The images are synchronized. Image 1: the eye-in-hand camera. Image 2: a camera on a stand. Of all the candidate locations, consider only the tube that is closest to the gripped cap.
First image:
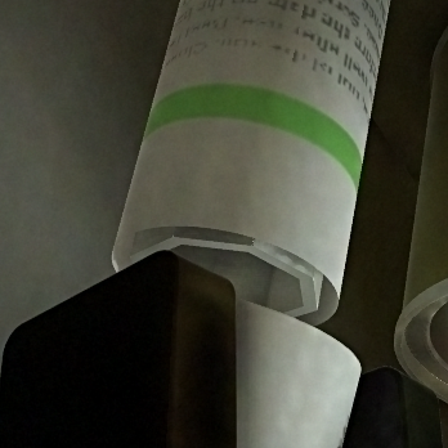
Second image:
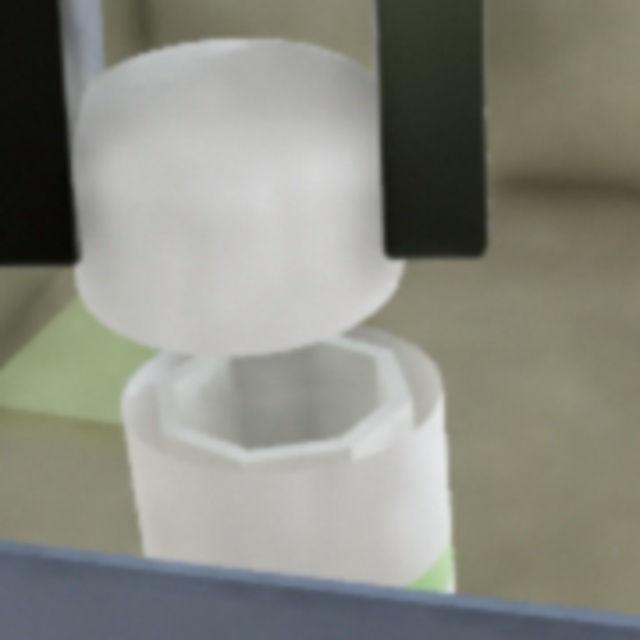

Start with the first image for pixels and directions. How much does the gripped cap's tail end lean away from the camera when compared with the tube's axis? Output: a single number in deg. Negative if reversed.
7

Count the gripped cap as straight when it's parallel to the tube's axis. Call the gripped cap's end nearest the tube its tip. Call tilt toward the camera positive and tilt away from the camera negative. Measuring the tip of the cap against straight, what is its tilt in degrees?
+7°

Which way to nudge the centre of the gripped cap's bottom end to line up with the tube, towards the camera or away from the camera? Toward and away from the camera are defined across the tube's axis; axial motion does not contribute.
Away

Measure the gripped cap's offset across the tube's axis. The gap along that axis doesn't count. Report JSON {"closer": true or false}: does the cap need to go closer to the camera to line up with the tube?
{"closer": false}

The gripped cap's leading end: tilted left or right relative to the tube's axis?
Right

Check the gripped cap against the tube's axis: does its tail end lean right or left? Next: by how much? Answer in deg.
Left, 4°
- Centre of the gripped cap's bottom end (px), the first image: (235, 335)
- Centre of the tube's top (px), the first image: (225, 283)
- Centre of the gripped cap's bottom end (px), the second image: (238, 265)
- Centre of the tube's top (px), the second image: (280, 390)
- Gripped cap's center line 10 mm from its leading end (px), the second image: (228, 150)
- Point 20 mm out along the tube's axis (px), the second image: (256, 140)
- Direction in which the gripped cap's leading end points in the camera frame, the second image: [0.10, 0.84, 0.54]
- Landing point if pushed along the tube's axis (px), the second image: (247, 353)
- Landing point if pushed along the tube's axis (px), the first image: (250, 262)

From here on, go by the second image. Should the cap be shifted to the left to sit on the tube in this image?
No

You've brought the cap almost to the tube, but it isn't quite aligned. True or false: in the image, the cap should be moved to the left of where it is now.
False
